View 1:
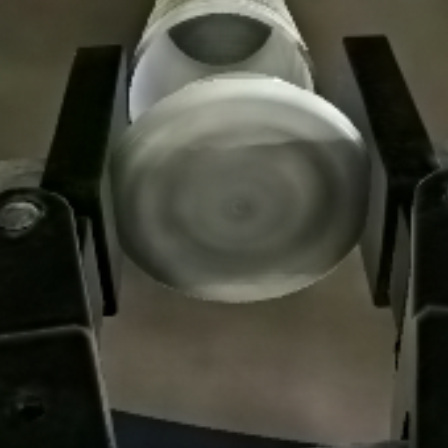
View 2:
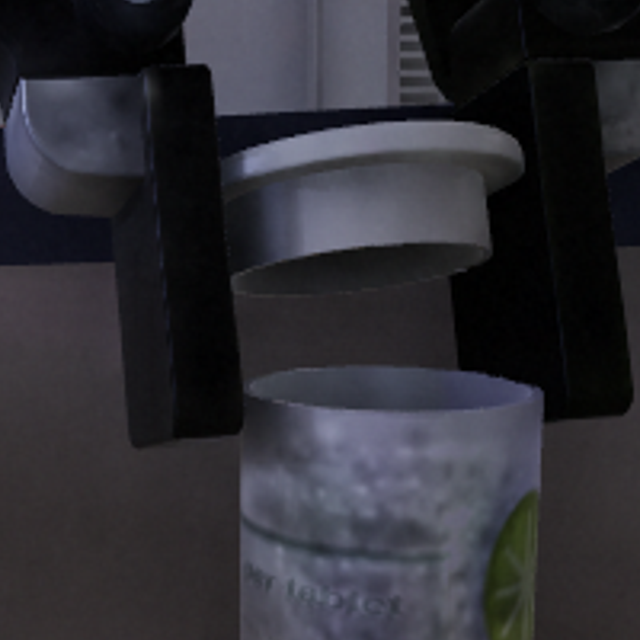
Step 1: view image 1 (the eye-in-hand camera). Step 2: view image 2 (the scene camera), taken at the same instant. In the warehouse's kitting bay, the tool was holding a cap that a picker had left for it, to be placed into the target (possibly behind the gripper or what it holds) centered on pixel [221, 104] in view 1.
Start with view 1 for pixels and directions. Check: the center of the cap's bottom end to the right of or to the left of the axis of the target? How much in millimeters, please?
Right, 2 mm
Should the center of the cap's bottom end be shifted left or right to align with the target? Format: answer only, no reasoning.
Left
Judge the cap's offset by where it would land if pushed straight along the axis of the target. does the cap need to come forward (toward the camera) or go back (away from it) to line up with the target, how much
forward, 4 mm
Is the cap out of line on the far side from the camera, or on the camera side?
On the far side from the camera, 4 mm.
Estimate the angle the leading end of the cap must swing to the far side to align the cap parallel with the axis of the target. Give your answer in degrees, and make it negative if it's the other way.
15
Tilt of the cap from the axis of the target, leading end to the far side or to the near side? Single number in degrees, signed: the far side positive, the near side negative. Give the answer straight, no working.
-15
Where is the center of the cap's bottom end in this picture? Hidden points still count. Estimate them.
(237, 158)
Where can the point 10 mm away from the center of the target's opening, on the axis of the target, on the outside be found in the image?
(222, 124)
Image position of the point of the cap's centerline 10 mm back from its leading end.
(240, 203)
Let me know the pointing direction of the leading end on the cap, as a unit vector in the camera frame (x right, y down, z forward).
[-0.03, -0.46, 0.89]
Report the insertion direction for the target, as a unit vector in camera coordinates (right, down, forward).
[-0.01, -0.21, 0.98]
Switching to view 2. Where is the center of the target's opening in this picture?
(385, 387)
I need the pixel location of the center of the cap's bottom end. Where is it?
(353, 272)
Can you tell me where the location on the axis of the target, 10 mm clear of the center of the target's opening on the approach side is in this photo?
(387, 291)
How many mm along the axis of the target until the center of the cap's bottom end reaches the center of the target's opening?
12 mm
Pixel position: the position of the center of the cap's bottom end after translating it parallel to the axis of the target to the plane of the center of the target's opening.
(351, 381)
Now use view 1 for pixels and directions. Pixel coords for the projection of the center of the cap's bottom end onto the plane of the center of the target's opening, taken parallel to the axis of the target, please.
(235, 132)
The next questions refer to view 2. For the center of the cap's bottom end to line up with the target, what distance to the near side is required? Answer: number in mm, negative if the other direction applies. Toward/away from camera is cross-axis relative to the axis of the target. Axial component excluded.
3
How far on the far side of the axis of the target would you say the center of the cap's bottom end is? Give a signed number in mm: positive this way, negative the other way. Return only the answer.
3
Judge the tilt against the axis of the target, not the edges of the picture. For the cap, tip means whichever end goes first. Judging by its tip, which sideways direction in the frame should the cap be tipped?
Left
